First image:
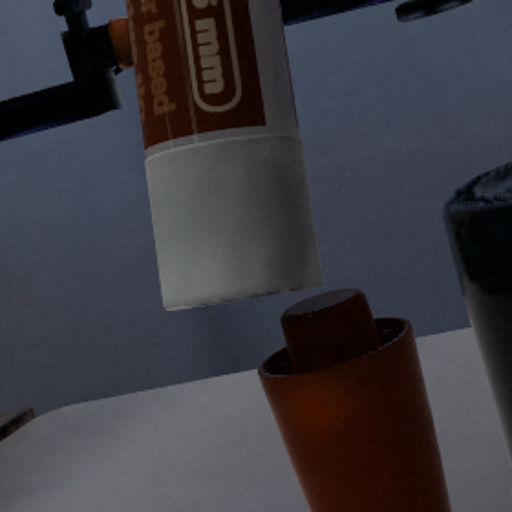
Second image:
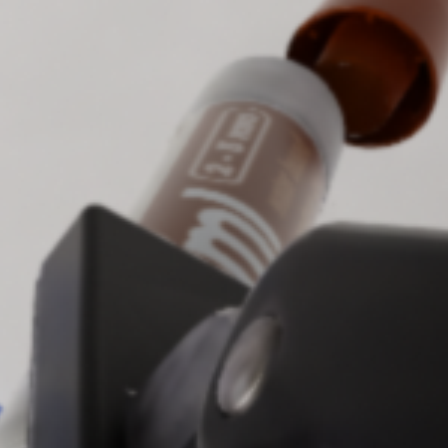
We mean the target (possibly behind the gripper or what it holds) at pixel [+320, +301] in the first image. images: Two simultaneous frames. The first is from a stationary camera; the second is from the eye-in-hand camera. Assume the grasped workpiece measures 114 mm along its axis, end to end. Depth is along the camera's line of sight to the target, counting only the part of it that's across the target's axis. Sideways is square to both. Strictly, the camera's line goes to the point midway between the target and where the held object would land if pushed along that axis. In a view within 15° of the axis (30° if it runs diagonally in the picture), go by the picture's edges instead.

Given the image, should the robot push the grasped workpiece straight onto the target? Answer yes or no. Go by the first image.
No. Swing the grasped workpiece's rear end 8.3° left and 11.9° closer to the camera, pivoting on its leading end. Shift the grasped workpiece 7.9 mm right and 4.0 mm farther from the camera. Then guide it straight on.
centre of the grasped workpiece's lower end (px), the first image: (244, 298)
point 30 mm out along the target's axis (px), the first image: (245, 45)
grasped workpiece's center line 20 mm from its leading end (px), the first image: (219, 118)
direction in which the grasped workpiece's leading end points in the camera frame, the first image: [0.16, 0.97, -0.19]
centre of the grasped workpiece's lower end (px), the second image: (267, 129)
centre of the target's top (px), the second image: (347, 99)
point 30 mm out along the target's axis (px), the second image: (264, 234)
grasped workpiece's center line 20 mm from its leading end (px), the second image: (239, 188)
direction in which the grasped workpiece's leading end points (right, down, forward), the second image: [0.14, -0.28, 0.95]
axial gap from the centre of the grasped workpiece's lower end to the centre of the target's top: 3.7 mm
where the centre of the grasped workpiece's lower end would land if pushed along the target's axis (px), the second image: (276, 115)
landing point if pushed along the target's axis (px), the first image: (254, 330)
